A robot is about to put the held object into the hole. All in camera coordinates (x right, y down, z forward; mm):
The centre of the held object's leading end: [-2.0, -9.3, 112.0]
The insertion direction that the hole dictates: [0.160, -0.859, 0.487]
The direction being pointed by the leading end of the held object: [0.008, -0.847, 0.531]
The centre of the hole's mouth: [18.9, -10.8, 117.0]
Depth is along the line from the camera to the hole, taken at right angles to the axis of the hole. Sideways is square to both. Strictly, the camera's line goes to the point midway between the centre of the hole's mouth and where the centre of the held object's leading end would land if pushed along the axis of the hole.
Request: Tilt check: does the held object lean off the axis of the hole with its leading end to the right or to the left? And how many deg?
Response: Left, 8.7°
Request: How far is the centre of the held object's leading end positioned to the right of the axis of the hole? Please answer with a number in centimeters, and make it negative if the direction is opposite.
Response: -2.01
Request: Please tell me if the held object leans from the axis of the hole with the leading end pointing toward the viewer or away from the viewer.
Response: Away
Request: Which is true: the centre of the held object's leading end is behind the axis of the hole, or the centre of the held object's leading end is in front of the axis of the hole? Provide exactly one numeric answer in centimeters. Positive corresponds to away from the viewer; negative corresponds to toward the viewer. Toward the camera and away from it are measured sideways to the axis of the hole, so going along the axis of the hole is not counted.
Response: -0.31
